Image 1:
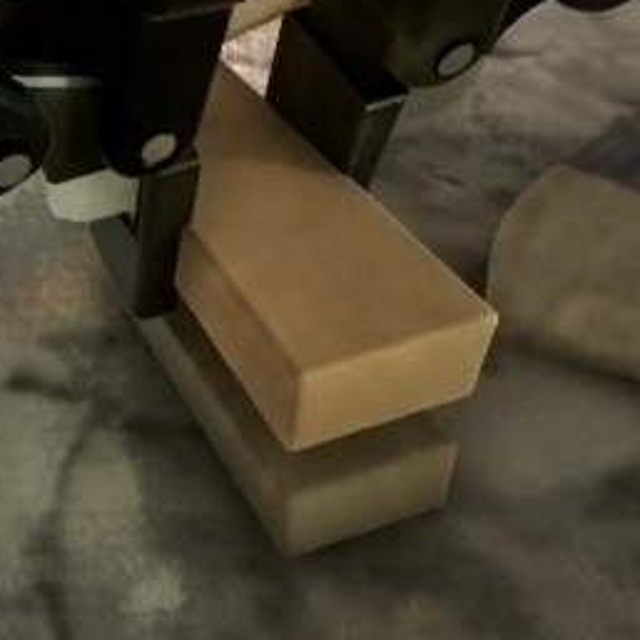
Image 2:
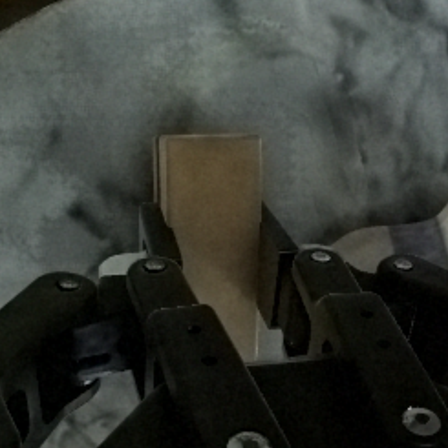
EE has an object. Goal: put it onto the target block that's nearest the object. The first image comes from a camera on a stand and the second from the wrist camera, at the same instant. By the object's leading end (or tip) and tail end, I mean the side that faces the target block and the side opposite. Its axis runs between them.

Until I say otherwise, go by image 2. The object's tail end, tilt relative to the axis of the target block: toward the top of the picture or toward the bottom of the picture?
Down

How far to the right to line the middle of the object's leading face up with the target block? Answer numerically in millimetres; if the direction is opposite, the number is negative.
0.5

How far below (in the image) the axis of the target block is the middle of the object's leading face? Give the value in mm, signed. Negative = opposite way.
0.4

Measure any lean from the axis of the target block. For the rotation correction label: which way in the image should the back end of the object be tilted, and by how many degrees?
Left, 2°

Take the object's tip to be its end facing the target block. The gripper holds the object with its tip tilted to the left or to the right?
The tip is tilted to the left.
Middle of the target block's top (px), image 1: (239, 302)
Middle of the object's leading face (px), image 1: (236, 247)
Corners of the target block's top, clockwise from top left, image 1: (90, 210), (209, 171), (463, 442), (284, 503)
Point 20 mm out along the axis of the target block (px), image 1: (237, 204)
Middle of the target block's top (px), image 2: (199, 257)
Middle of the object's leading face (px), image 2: (204, 267)
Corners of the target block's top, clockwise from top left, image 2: (155, 134), (238, 133), (237, 369), (159, 373)
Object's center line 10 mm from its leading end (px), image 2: (211, 277)
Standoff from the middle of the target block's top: 12.2 mm
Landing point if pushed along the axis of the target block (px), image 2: (198, 258)
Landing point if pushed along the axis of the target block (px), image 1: (237, 304)
